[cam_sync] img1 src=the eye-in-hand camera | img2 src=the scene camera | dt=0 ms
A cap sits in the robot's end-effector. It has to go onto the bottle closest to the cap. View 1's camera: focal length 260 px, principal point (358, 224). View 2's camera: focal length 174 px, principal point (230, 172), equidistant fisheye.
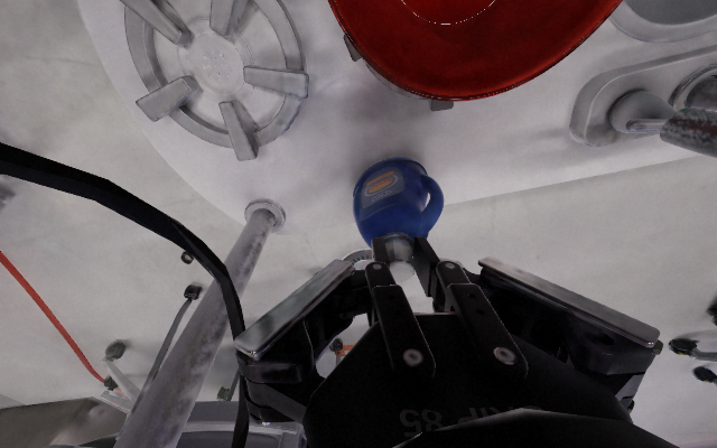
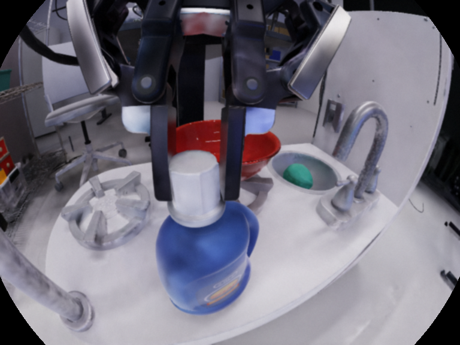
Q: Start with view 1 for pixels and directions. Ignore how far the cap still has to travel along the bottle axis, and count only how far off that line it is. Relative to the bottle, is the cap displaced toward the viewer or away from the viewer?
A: Toward the viewer
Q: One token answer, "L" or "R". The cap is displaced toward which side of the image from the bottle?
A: L
